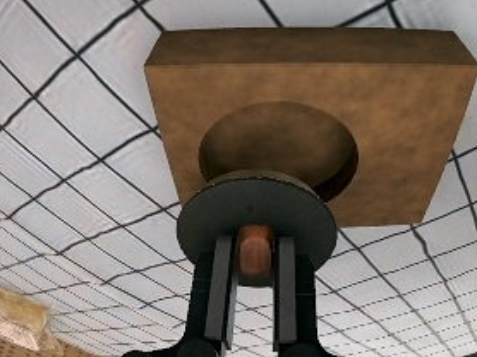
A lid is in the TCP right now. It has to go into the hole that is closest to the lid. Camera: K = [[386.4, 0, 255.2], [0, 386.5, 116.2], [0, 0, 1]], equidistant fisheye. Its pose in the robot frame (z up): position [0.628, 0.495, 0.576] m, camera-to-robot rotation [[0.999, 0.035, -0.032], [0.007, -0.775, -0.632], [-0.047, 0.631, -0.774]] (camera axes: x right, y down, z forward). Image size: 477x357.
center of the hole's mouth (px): x=278, y=165
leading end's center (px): x=257, y=221
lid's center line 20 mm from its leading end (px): x=255, y=260
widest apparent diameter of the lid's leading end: 135 px
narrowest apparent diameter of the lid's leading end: 95 px
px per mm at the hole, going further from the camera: 1.8
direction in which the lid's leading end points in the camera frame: [0.04, -0.49, 0.87]
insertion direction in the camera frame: [0.05, -0.63, 0.77]
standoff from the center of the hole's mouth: 13.8 mm
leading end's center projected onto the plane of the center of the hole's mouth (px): x=258, y=193

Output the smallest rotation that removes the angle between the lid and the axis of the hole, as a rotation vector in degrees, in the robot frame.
[10, 0, 0]

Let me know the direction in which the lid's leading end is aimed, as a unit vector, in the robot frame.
[0.00, -0.17, -0.99]

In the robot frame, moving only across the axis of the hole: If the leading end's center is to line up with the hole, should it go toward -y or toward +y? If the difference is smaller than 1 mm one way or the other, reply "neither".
+y

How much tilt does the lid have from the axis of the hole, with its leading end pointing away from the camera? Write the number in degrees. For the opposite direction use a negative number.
9.6

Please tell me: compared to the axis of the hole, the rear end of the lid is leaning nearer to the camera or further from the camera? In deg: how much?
nearer, 9.6 degrees

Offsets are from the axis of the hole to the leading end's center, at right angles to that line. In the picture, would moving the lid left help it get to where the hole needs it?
No

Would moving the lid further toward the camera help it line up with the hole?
Yes

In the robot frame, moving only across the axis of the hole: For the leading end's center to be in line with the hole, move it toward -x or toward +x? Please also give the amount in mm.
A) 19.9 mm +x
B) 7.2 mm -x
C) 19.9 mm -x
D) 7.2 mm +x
D

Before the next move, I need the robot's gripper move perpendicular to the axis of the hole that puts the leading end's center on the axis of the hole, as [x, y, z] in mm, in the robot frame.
[7.2, 17.2, 0.0]

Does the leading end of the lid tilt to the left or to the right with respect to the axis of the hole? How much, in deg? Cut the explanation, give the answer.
left, 0.3 degrees
